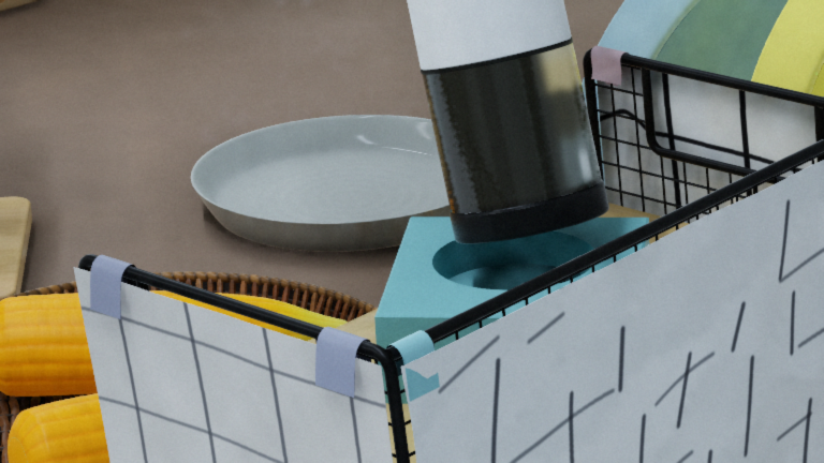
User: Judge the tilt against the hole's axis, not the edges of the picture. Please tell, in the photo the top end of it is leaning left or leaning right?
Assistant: left
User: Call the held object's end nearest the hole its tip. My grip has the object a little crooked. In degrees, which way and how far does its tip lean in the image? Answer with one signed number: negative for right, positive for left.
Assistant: -10°
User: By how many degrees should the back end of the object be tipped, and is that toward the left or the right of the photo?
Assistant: 10°, toward the right.
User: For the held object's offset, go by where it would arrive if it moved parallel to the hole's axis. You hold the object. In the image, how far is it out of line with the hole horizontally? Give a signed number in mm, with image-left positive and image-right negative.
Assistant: -7.5 mm
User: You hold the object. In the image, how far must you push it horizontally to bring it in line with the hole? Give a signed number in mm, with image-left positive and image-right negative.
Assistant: +7.5 mm
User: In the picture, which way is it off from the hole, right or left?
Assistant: right
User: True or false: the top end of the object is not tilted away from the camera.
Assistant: False
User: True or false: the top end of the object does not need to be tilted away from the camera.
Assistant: True
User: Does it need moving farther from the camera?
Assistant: No.
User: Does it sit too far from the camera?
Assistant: Yes.
